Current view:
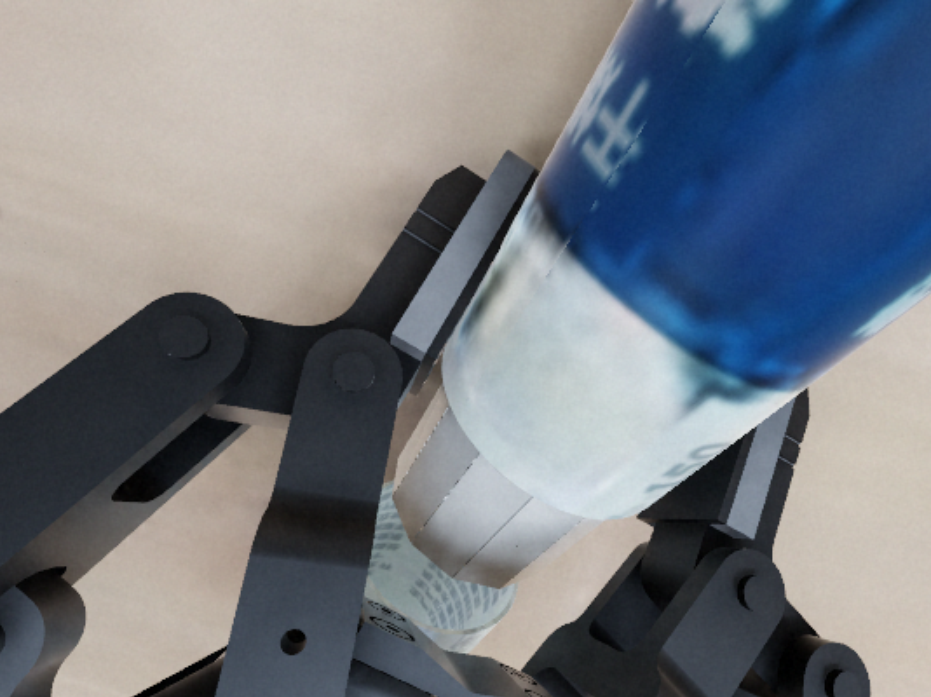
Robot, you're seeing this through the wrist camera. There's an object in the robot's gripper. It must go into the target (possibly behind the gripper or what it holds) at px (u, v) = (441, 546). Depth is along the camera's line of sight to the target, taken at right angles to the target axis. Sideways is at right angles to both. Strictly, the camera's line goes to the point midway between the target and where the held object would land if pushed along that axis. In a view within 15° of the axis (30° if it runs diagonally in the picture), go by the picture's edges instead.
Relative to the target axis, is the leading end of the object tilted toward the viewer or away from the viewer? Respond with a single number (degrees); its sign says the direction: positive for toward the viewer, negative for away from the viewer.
-9.0
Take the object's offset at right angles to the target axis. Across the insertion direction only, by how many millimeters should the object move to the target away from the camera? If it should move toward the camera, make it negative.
+3.2 mm
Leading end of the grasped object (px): (478, 500)
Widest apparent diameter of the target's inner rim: 173 px
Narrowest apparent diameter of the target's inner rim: 131 px
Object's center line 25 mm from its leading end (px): (532, 437)
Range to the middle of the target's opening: 13.4 cm
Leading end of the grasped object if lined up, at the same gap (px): (481, 491)
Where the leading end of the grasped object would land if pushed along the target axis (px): (437, 555)
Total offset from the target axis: 3.3 mm
